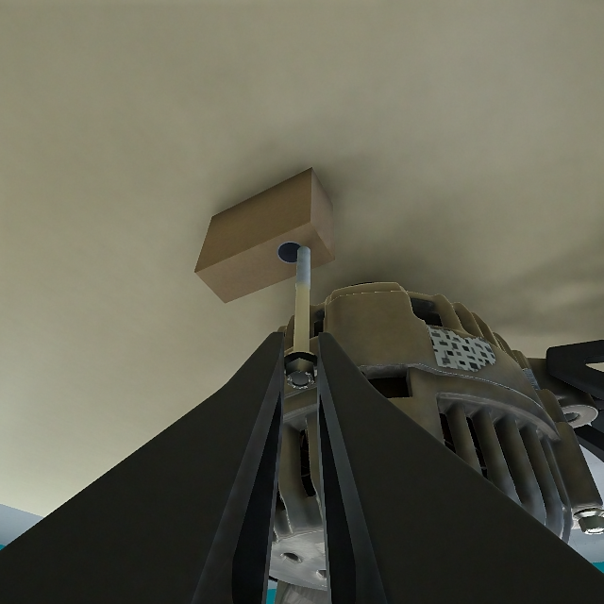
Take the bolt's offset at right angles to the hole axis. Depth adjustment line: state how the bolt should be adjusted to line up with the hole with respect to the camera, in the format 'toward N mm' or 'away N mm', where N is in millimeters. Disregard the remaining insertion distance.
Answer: away 2.4 mm
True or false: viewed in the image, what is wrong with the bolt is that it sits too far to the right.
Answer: True
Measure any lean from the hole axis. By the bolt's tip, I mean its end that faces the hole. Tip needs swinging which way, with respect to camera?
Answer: Toward the camera.
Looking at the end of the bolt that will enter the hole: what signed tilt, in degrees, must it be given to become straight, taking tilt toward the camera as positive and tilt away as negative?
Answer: 8°
